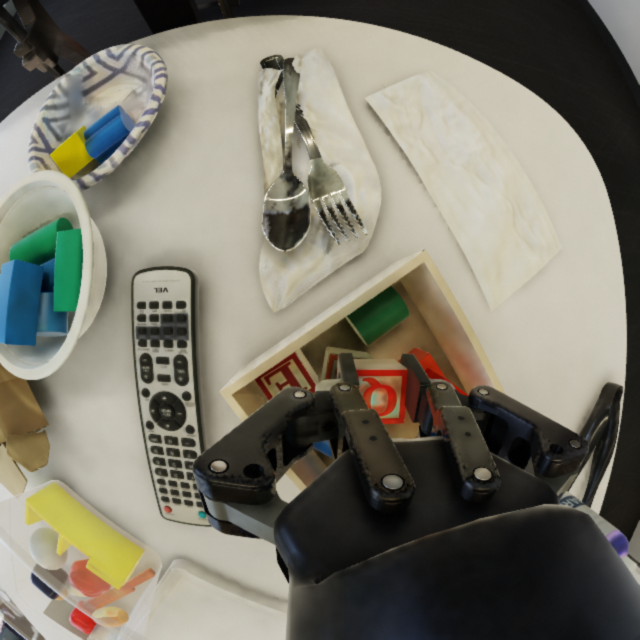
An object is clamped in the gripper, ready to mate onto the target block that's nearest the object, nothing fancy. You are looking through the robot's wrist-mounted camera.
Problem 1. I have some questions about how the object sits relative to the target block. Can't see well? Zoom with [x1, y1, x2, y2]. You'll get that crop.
[290, 300, 450, 460]
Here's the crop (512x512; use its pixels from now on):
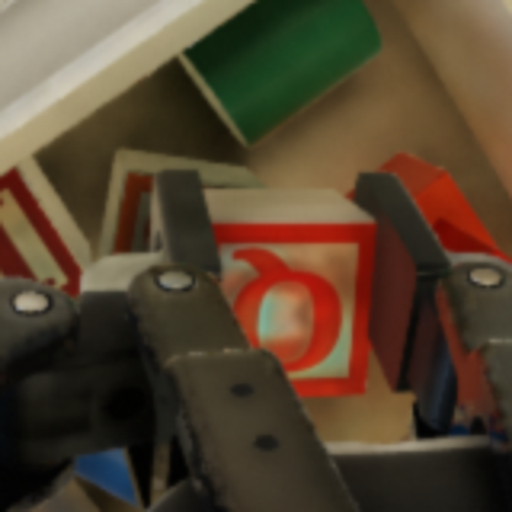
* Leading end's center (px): [254, 266]
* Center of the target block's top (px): [188, 257]
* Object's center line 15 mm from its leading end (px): [269, 288]
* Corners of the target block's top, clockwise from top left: [125, 169], [278, 192], [248, 339], [98, 319]
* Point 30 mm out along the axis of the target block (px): [212, 303]
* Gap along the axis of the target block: 6 mm
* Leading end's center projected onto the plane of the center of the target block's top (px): [248, 258]
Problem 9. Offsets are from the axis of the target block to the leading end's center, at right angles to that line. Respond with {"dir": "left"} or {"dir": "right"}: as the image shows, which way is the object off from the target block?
{"dir": "right"}
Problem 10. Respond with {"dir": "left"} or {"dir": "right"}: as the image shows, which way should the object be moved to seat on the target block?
{"dir": "left"}
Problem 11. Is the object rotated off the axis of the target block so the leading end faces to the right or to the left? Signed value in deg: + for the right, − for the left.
1
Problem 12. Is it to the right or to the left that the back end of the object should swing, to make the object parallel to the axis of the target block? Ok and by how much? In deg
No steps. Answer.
1 deg right
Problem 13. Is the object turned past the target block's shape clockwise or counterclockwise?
counterclockwise
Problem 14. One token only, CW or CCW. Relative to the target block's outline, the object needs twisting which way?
CW
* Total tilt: 1 deg
